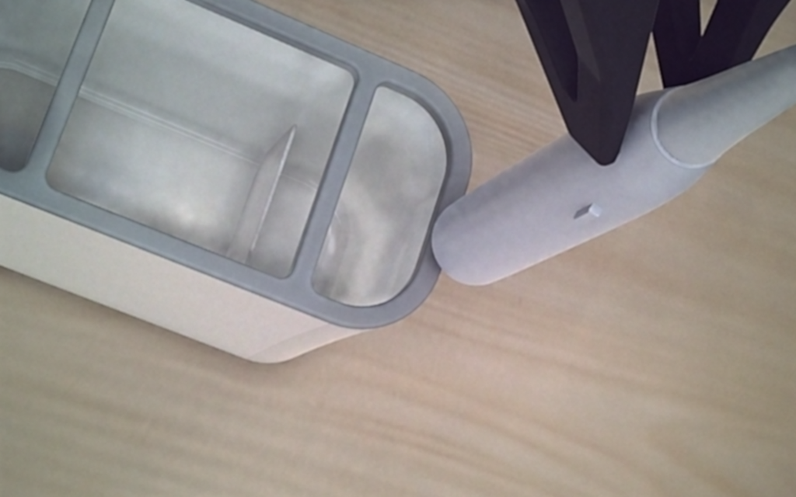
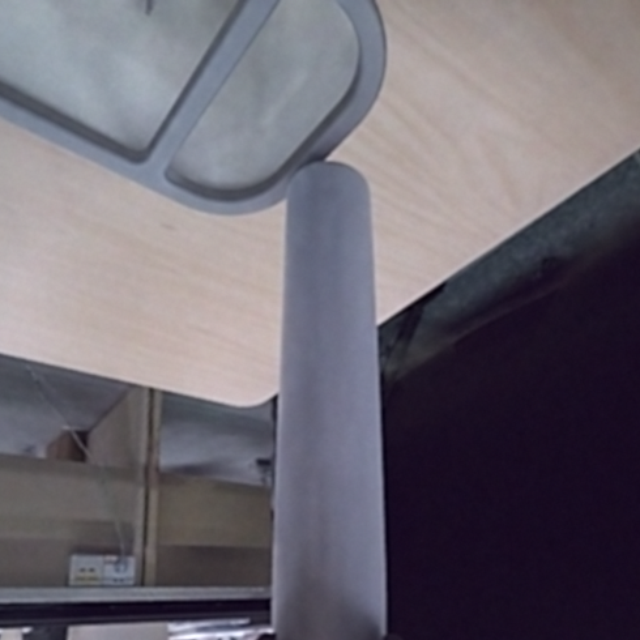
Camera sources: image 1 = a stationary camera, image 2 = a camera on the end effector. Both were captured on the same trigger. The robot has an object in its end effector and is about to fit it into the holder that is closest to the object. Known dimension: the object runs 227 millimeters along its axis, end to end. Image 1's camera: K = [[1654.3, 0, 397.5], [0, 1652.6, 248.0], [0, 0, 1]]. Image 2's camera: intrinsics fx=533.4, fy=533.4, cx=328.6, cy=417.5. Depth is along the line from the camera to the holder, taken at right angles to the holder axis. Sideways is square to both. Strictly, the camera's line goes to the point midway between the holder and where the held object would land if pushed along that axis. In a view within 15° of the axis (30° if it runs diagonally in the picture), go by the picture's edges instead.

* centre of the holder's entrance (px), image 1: [391, 200]
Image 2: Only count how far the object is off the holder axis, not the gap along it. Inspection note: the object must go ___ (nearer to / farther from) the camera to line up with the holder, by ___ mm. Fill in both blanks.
Nearer to, 20 mm
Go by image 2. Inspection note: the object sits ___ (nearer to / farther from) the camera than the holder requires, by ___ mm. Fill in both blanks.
Farther from, 20 mm
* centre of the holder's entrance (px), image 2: [266, 123]
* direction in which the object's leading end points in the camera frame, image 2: [0.00, -0.92, 0.38]
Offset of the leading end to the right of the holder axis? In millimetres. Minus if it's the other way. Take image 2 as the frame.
15
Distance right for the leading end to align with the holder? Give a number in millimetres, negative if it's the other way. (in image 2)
-15
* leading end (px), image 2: [328, 192]
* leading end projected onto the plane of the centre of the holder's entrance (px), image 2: [327, 179]
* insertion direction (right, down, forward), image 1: [-0.33, 0.18, 0.93]
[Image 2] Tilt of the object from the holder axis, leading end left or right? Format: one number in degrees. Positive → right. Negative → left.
5
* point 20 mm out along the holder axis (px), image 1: [415, 184]
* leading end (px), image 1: [472, 243]
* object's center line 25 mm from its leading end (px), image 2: [328, 261]
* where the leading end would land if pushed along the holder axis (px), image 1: [465, 246]
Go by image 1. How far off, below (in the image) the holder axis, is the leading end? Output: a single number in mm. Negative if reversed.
22
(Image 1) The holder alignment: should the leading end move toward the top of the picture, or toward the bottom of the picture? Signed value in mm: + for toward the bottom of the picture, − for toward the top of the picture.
-22
